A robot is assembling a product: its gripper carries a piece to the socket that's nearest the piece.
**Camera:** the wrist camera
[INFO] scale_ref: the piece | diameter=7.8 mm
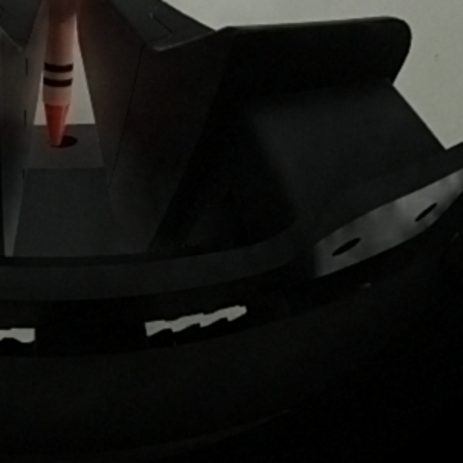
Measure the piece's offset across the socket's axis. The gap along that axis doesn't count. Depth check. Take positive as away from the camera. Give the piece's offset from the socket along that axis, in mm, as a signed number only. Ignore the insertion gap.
-12.5

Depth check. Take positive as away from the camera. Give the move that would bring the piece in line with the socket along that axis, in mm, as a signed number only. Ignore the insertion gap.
+12.5

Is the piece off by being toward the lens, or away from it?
Toward the lens, 12.5 mm.

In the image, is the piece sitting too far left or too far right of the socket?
Left

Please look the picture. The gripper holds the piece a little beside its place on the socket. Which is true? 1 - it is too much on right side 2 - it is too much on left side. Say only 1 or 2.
2

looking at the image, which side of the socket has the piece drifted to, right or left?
left

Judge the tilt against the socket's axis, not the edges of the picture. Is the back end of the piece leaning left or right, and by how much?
Right, 5°

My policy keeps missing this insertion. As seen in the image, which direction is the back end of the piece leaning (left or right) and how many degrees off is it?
Right, 5 degrees

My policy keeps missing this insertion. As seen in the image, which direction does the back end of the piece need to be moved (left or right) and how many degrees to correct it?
Left, 5 degrees
